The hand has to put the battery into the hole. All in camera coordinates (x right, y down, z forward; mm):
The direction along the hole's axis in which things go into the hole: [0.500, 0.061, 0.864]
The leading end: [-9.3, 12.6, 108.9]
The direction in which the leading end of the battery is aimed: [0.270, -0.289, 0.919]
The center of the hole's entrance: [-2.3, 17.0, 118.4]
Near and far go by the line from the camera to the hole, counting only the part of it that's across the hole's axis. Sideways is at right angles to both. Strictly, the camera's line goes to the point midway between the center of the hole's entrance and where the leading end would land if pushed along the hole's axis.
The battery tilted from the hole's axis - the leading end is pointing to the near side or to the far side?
Far side
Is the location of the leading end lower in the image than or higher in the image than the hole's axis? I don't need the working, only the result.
Higher
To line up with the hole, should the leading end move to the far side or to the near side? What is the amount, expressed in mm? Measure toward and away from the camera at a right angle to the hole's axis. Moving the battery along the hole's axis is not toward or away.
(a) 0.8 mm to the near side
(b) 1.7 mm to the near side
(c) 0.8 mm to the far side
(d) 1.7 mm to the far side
a
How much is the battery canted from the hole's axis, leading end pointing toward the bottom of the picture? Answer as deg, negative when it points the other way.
-22
